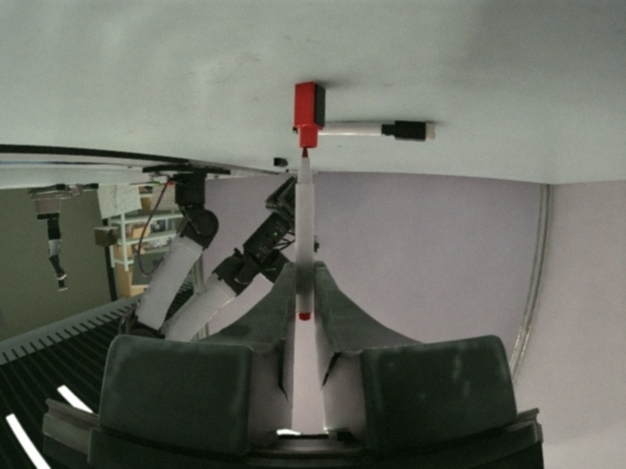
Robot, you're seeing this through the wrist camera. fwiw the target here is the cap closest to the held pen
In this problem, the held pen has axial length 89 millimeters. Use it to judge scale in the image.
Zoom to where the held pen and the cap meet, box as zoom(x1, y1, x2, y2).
zoom(260, 110, 360, 210)
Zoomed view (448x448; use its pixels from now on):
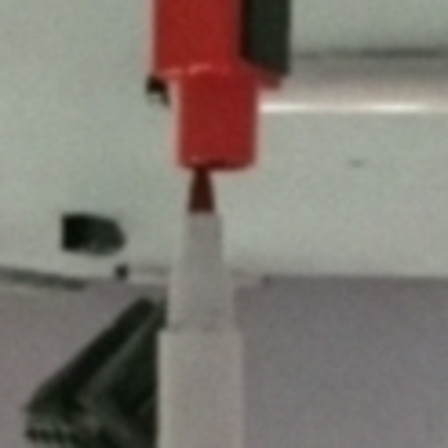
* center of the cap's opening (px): (216,166)
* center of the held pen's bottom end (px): (201,169)
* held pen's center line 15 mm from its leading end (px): (200,302)
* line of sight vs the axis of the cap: 80.7 deg
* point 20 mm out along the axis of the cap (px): (212,340)
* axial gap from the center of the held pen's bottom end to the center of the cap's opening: 0.1 cm
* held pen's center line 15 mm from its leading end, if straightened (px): (198,302)
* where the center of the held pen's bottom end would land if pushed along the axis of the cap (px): (201,162)
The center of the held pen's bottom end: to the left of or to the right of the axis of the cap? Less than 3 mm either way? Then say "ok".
ok
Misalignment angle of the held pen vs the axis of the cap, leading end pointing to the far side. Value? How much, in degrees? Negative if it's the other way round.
0.2
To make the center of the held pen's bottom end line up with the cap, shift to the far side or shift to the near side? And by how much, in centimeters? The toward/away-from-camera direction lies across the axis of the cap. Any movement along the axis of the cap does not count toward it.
Unclear from this view: probably between 0.7 cm to the near side and 0.4 cm to the far side. A closer look or another angle would help.
